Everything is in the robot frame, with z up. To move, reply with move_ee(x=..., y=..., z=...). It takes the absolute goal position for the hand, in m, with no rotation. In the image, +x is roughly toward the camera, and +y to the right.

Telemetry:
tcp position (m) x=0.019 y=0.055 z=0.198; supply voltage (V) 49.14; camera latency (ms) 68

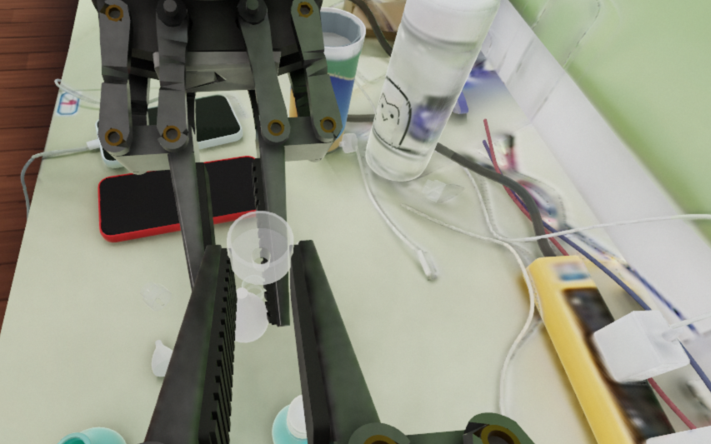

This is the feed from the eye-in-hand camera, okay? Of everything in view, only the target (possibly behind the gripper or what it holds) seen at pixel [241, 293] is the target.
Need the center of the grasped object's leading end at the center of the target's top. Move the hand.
move_ee(x=0.018, y=0.048, z=0.177)
